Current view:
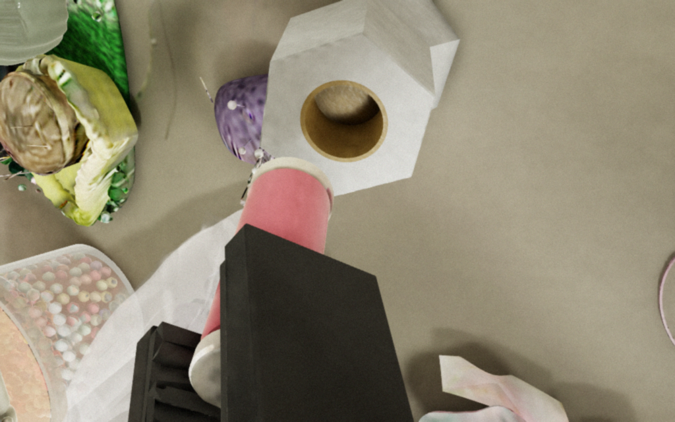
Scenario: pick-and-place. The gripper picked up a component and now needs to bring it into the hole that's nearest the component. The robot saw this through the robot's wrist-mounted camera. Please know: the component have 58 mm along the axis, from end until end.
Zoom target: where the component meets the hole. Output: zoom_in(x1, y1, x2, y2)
zoom_in(170, 10, 420, 260)
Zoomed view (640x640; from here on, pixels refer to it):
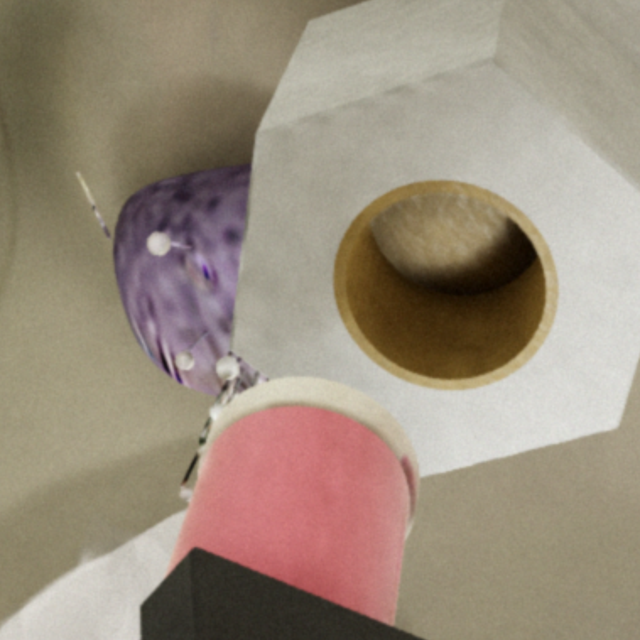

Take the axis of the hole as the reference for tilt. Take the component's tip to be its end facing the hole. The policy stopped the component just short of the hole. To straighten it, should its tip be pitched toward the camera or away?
Its tip should be pitched away from the camera.

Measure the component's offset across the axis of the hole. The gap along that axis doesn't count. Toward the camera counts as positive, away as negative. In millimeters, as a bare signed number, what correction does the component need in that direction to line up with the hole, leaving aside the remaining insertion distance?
4.6
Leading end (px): [313, 468]
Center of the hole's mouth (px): [445, 289]
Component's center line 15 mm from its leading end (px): [291, 565]
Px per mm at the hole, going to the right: 8.9
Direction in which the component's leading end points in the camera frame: [0.07, -0.59, 0.80]
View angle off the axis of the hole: 27°
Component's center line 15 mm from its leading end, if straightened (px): [288, 560]
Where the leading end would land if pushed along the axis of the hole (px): [355, 306]
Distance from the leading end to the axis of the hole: 10.5 mm
